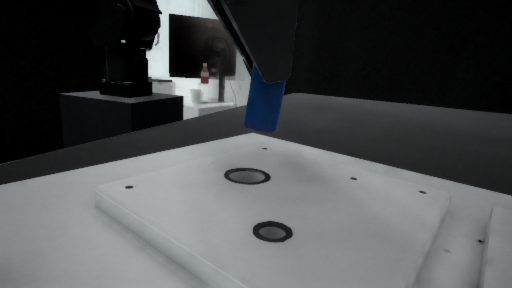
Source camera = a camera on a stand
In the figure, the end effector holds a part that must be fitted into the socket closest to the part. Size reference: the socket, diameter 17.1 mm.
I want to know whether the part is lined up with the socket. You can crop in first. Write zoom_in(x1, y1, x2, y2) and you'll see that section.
zoom_in(190, 60, 360, 230)
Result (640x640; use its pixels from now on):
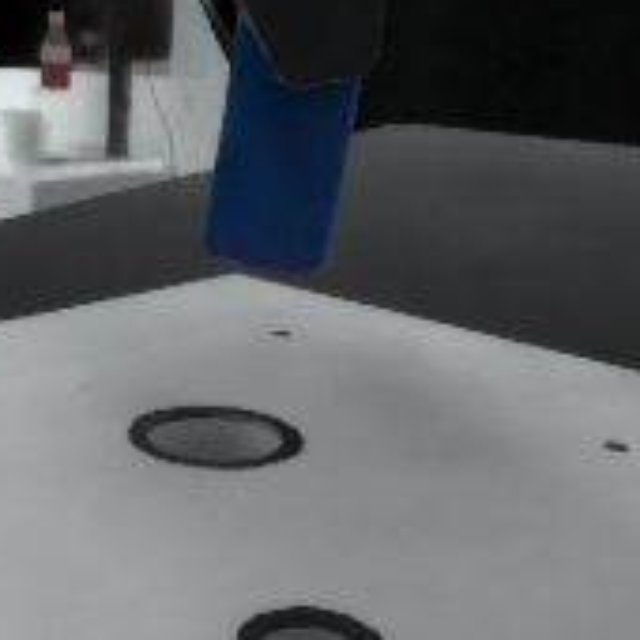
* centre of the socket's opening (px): (214,435)
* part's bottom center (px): (264,258)
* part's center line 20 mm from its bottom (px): (292,101)
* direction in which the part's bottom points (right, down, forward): [-0.17, 0.96, 0.22]
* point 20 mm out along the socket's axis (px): (224,280)
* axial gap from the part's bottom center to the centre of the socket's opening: 21 mm
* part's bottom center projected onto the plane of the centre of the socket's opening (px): (252,416)
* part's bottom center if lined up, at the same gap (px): (225,269)
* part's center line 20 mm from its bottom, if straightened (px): (275,99)
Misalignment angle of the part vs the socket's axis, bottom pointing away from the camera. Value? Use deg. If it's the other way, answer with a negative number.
-2
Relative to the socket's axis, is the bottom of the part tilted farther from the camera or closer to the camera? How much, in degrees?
closer, 2 deg
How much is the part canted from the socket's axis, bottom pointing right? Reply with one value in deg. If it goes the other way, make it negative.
-6
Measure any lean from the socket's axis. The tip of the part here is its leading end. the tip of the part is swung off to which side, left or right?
left
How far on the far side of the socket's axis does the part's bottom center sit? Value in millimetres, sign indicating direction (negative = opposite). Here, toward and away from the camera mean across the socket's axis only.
+8
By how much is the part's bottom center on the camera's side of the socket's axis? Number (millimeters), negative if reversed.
-8
